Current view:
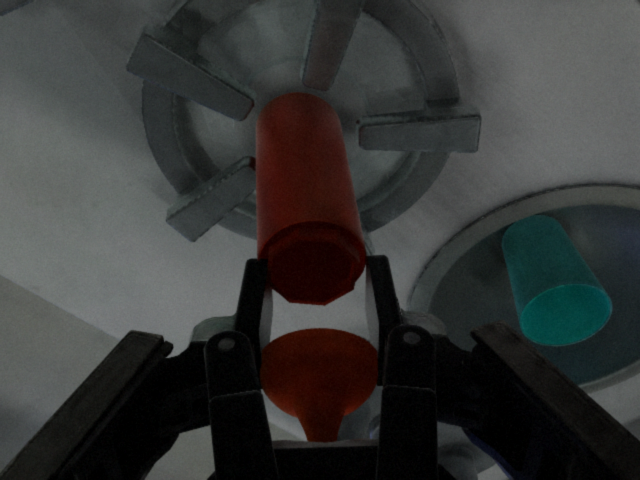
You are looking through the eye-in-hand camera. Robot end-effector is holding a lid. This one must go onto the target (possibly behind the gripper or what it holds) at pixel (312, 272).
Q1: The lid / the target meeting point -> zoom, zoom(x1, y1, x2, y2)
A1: zoom(190, 170, 500, 480)
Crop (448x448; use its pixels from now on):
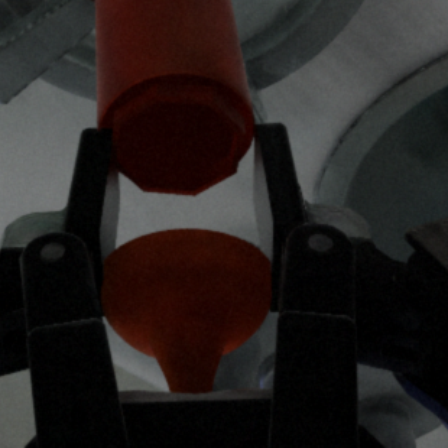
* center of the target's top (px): (176, 148)
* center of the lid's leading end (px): (185, 281)
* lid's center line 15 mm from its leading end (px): (185, 349)
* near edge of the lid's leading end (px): (185, 225)
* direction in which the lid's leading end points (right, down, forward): [0.00, -0.69, 0.72]
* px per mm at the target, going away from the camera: 3.5
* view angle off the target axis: 42 degrees
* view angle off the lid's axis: 55 degrees
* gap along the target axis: 0.0269 m
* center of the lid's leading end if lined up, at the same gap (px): (176, 243)
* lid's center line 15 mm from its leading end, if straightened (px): (186, 345)
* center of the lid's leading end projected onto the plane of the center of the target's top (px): (185, 185)
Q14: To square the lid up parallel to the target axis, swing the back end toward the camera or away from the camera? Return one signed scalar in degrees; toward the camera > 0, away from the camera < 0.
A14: 5
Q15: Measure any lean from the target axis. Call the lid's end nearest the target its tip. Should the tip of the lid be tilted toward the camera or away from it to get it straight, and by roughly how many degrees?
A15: Away from the camera, 5°
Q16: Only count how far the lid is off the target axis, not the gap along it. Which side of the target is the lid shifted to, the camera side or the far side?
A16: The far side, 11.1 mm.
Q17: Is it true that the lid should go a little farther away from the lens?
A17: No
